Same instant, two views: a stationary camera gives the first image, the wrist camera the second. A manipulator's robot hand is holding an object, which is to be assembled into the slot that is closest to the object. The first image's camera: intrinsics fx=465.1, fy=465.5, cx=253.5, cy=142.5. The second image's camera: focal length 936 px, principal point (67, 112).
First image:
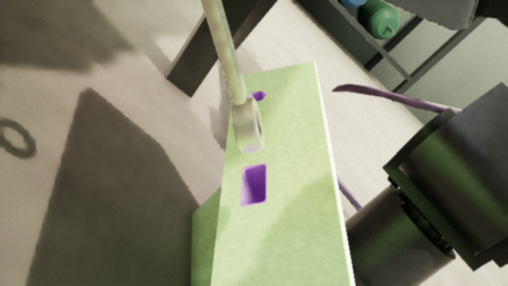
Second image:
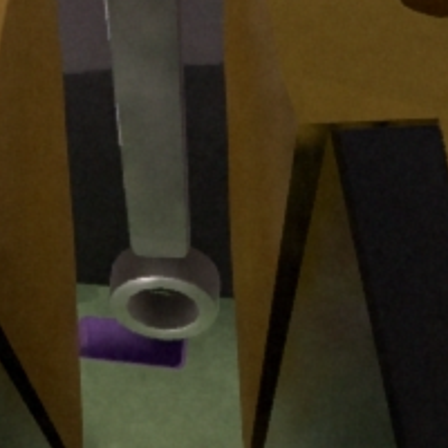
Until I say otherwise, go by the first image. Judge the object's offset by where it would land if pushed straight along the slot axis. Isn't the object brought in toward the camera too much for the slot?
No
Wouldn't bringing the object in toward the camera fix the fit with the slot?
Yes
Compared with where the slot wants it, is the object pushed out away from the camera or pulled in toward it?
Pushed out
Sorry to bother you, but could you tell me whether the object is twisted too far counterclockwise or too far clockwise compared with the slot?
Counterclockwise
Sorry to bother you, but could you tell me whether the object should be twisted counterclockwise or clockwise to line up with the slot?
Clockwise
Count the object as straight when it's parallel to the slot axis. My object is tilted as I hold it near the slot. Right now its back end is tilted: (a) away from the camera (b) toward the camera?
b
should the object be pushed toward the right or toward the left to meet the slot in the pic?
toward the left
